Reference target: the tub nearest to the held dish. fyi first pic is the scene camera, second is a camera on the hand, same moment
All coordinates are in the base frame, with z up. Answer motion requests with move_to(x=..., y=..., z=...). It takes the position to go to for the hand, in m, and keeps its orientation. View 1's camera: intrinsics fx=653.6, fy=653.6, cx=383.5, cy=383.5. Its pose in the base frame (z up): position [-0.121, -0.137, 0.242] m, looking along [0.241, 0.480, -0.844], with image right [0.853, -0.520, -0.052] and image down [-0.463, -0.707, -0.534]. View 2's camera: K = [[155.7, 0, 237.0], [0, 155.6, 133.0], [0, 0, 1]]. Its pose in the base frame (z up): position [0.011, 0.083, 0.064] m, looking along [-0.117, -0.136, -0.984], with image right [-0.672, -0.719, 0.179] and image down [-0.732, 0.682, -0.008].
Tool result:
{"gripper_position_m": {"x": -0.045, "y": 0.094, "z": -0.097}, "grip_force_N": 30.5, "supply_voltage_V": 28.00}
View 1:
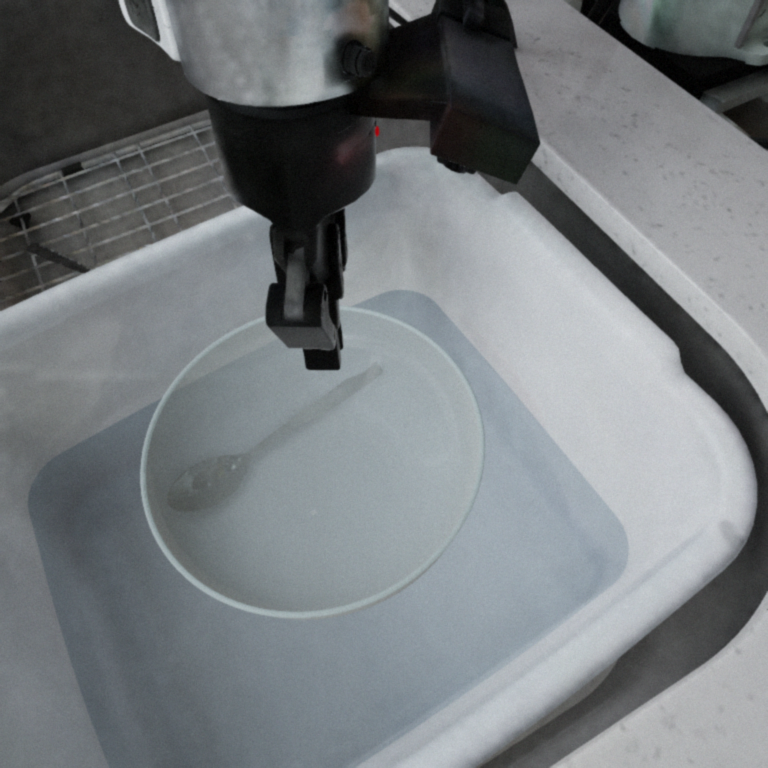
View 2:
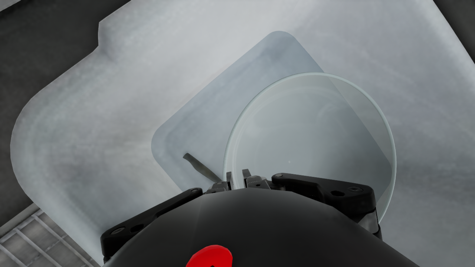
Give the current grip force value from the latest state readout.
30.5 N
